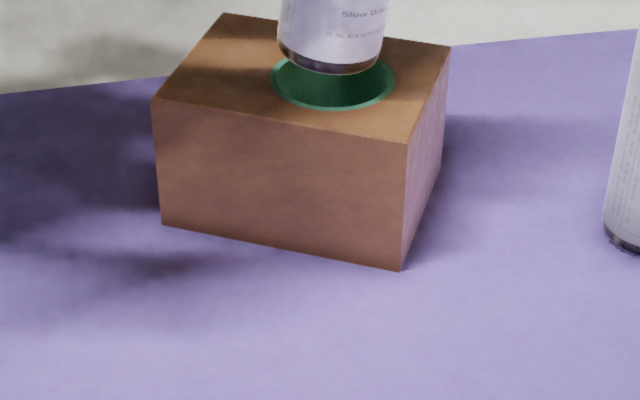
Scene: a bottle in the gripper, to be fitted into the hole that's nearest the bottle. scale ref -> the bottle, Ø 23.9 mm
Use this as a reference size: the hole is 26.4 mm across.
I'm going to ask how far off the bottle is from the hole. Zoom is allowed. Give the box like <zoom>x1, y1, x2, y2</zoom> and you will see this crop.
<zoom>220, 0, 430, 210</zoom>
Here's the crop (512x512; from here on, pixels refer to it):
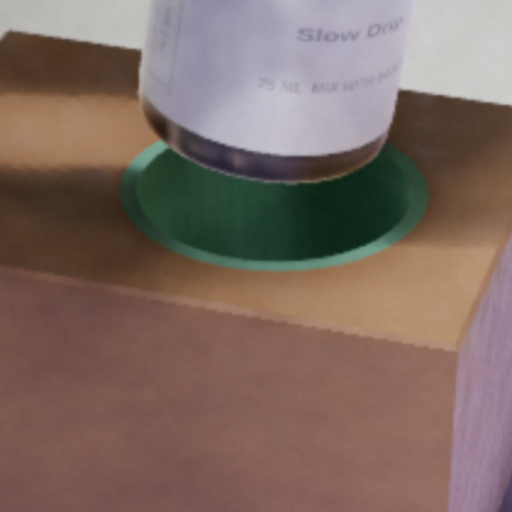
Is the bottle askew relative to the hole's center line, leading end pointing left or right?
left
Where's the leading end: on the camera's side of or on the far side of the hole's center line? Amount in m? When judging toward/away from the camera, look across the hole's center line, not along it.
0.0030 m to the camera's side
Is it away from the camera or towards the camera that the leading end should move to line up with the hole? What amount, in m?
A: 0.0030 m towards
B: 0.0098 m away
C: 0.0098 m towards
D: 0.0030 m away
D
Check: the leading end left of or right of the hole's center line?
left
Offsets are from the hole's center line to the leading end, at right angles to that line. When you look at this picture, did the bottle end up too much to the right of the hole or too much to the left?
left
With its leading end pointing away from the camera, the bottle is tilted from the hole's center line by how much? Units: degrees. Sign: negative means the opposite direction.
-1
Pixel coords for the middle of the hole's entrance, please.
(274, 190)
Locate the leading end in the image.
(260, 127)
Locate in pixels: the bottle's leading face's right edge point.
(383, 144)
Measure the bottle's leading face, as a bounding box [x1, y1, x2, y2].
[138, 68, 382, 190]
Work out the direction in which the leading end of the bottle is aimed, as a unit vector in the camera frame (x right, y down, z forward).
[-0.15, 0.80, 0.58]
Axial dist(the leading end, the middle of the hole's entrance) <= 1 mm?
no
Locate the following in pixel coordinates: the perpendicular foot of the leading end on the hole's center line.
(275, 112)
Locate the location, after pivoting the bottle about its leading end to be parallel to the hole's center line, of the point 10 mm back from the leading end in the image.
(261, 30)
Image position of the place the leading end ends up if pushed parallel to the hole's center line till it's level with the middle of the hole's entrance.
(259, 205)
